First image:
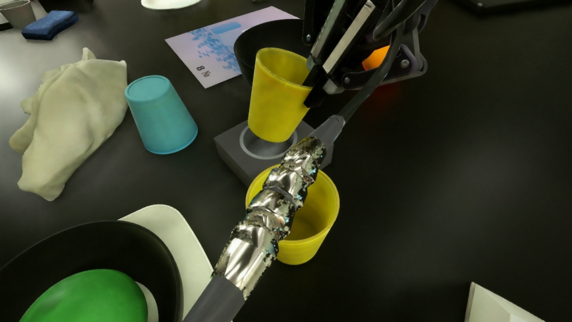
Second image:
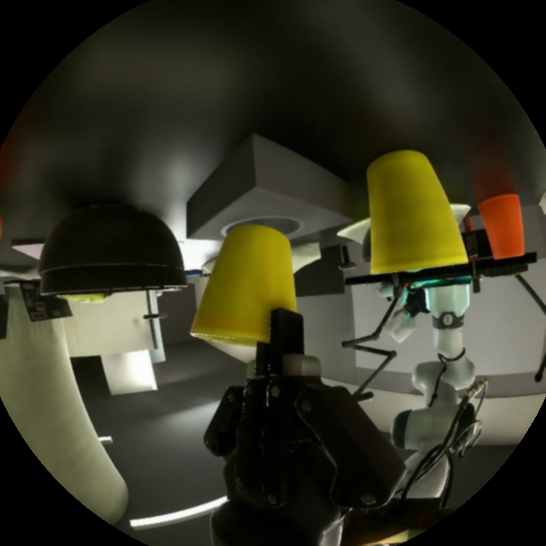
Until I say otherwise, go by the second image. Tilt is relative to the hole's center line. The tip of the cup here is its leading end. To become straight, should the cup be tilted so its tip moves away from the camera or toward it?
It should be tilted so its tip moves toward the camera.

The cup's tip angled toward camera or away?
away

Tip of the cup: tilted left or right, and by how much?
Right by 11°

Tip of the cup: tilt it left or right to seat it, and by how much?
Left by 11°

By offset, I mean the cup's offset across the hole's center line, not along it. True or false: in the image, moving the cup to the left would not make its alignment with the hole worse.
False

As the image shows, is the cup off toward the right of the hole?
No
